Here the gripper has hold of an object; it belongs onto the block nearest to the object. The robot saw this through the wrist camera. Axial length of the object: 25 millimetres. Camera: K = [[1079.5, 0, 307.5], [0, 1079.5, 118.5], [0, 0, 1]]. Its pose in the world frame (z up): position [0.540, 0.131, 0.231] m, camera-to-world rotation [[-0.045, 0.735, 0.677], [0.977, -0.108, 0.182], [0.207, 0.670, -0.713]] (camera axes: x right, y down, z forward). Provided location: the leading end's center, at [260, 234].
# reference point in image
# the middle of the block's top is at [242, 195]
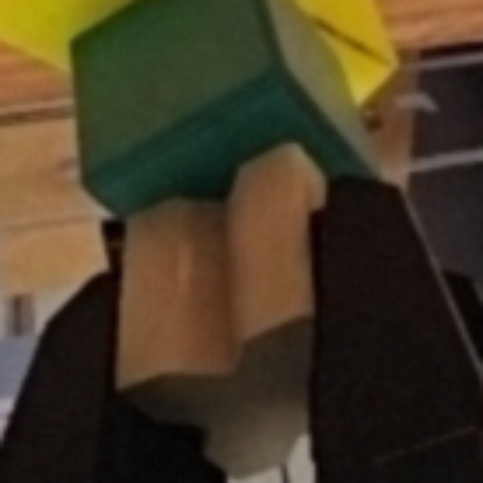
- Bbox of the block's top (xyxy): [76, 69, 393, 299]
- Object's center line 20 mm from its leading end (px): [266, 369]
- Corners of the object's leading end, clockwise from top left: [122, 217], [293, 137], [391, 249], [232, 315]
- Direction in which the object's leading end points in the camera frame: [-0.06, -0.69, 0.72]
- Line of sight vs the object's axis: 50°
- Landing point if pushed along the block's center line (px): [256, 215]
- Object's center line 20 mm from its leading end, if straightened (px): [291, 365]
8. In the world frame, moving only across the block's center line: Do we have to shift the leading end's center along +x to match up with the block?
No
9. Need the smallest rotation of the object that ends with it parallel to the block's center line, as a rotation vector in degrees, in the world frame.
[-8, -1, 0]
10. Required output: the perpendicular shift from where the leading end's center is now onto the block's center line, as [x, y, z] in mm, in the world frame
[-4.0, -1.8, 0.0]
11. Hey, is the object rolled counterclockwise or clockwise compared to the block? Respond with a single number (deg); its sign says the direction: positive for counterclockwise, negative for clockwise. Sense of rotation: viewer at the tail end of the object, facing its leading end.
1
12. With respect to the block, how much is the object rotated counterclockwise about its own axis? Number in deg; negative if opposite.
1
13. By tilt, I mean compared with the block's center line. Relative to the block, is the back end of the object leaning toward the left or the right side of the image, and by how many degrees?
Toward the left side, 8 degrees
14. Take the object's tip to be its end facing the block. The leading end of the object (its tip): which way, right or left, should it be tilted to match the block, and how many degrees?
Left, 8°
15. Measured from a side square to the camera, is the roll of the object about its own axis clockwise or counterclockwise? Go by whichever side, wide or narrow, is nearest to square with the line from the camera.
Counterclockwise
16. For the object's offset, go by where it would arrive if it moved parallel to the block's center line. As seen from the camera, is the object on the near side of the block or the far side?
far
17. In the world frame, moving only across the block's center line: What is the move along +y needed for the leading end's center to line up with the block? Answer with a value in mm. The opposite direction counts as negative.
-1.8
